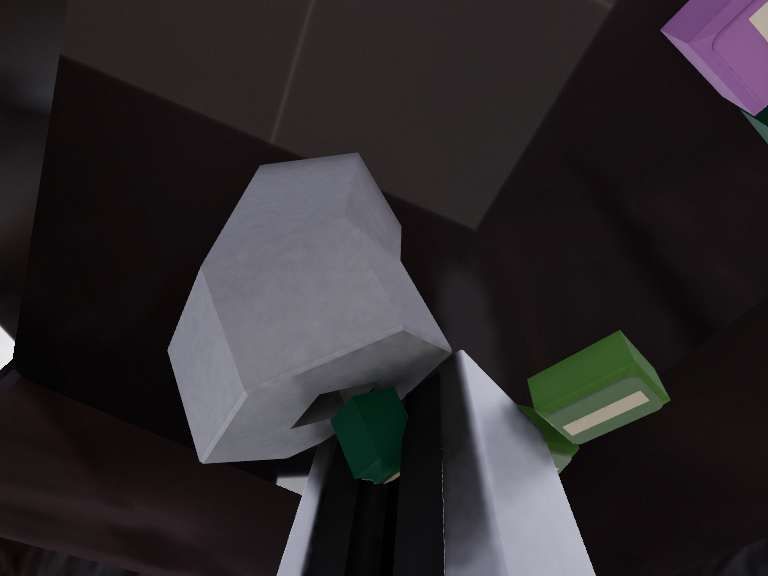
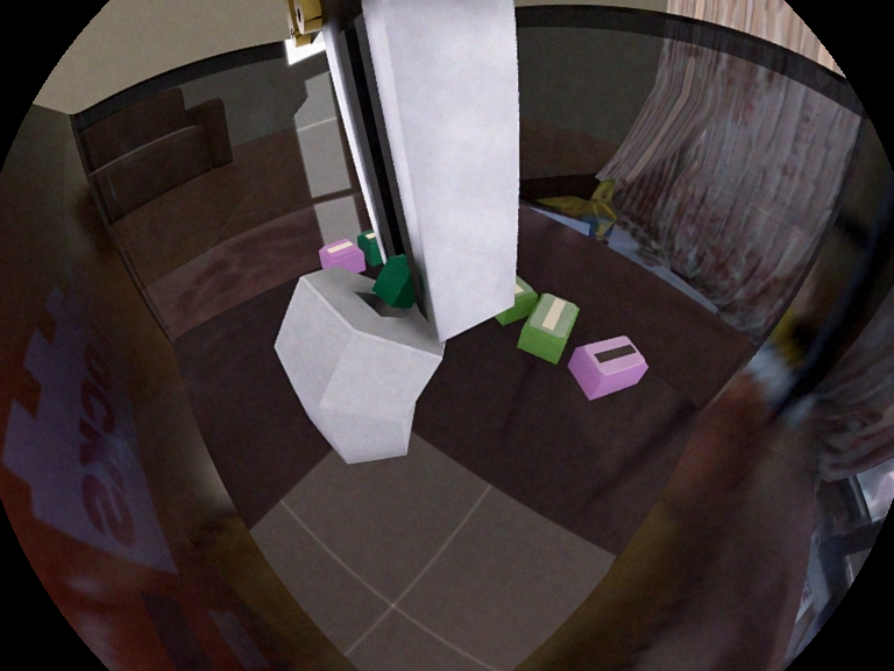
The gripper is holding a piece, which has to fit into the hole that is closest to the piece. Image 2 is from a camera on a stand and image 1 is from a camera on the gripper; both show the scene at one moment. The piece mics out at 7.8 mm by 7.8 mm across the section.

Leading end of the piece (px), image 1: (361, 403)
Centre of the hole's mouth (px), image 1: (335, 404)
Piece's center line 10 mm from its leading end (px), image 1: (389, 464)
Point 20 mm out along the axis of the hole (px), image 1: (393, 537)
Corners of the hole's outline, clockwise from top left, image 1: (319, 394), (380, 380), (348, 413), (290, 429)
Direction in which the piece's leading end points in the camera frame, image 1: [-0.42, -0.79, 0.44]
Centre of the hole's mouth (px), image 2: (381, 304)
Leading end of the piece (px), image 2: (391, 299)
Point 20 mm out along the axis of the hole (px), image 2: (422, 230)
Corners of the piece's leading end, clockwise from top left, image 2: (371, 290), (391, 292), (410, 308), (391, 307)
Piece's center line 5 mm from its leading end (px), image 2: (400, 282)
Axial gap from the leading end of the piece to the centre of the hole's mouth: 1 mm
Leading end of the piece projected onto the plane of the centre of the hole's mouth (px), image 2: (389, 303)
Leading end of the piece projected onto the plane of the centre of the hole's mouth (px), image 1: (358, 396)
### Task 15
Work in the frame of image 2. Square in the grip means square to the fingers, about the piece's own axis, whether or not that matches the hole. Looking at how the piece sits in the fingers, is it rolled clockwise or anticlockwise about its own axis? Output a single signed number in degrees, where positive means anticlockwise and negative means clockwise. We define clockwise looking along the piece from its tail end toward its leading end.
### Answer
21
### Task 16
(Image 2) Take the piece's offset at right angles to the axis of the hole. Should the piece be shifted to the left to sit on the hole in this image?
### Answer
Yes
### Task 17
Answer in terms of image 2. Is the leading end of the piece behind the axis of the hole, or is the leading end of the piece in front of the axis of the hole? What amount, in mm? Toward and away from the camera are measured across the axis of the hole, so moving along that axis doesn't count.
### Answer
Behind, 4 mm
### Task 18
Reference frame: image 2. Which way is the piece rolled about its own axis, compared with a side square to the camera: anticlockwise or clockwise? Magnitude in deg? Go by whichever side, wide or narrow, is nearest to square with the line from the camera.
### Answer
Clockwise, 35 deg
